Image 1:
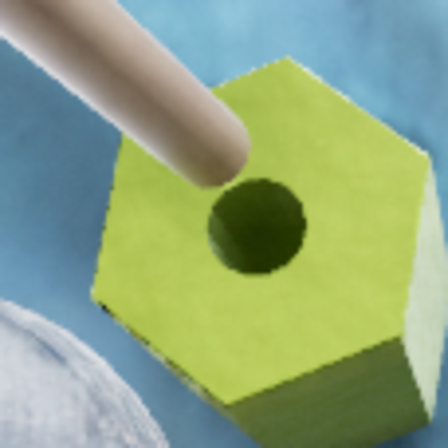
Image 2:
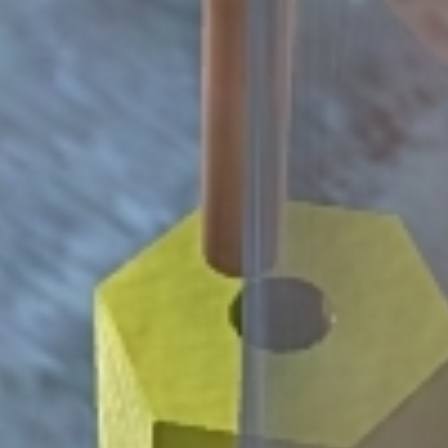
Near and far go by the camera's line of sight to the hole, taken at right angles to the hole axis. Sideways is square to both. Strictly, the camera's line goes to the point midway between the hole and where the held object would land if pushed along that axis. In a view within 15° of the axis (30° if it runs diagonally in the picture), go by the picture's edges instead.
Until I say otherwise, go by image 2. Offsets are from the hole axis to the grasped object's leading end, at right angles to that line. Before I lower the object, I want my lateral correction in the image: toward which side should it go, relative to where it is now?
The right.
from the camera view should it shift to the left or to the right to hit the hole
to the right
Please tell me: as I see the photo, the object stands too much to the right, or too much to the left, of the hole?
Too much to the left
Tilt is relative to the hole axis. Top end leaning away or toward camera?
toward
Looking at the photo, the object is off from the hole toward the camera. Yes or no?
Yes
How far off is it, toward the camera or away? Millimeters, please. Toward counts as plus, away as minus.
+2.0 mm
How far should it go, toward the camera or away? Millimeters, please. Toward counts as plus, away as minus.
-2.0 mm
